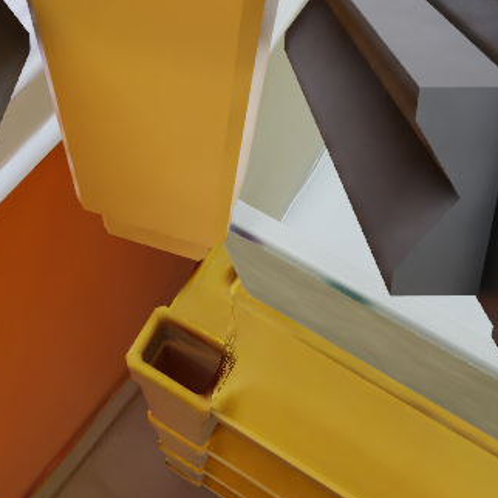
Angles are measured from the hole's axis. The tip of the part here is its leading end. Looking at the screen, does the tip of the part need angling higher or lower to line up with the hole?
Higher

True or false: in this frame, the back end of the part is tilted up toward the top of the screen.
True

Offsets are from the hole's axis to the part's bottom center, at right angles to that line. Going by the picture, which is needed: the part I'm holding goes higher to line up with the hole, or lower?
lower

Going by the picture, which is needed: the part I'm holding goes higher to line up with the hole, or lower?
lower

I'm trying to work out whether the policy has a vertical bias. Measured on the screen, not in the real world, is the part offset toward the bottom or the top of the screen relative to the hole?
Top

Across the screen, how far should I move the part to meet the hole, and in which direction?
3 mm to the right

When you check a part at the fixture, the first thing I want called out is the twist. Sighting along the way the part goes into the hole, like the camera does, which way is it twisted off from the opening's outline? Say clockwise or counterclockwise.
counterclockwise

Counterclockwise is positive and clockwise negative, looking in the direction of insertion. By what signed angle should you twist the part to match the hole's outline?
-14°
